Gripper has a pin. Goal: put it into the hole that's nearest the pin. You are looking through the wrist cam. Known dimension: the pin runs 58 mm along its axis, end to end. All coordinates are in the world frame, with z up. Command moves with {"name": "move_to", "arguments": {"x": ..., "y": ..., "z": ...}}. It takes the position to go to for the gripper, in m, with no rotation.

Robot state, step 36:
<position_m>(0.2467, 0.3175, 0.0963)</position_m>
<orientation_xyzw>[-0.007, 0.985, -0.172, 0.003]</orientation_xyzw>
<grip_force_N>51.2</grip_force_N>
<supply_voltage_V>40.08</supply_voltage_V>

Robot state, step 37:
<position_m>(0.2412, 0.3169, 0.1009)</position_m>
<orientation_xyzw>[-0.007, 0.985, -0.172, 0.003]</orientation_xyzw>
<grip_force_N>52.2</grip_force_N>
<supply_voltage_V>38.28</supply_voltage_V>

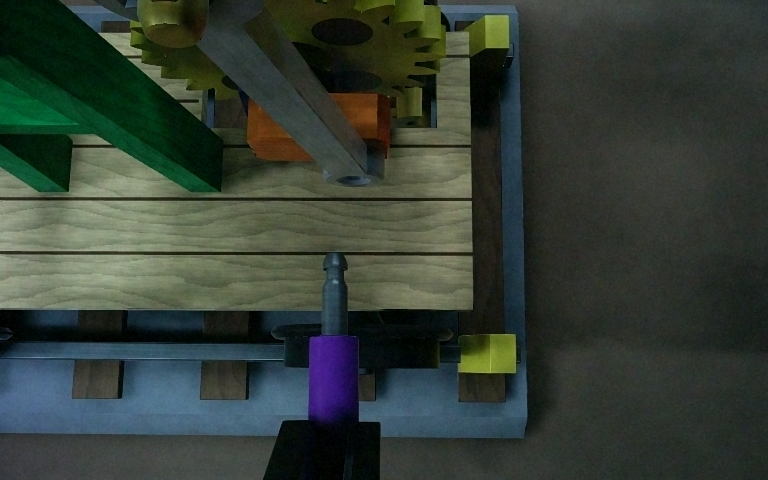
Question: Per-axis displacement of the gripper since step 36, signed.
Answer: (-0.0055, -0.0006, 0.0046)
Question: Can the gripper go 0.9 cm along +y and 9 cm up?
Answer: {"name": "move_to", "arguments": {"x": 0.2412, "y": 0.3259, "z": 0.1909}}
